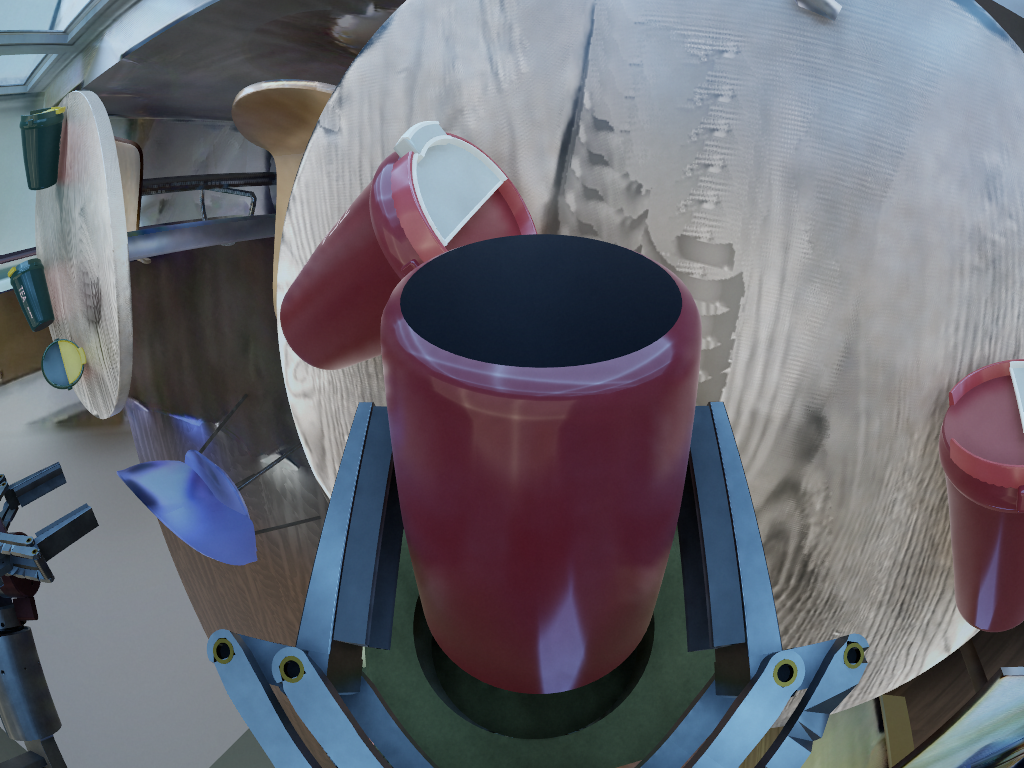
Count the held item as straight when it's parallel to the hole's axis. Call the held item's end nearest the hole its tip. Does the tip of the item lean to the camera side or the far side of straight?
It leans to the camera side, by 8°.
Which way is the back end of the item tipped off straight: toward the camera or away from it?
The back end is tipped away from the camera.
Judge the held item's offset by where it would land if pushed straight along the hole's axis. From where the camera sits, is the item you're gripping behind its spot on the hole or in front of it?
Behind
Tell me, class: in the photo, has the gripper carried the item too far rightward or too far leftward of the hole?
It has carried it too far rightward.
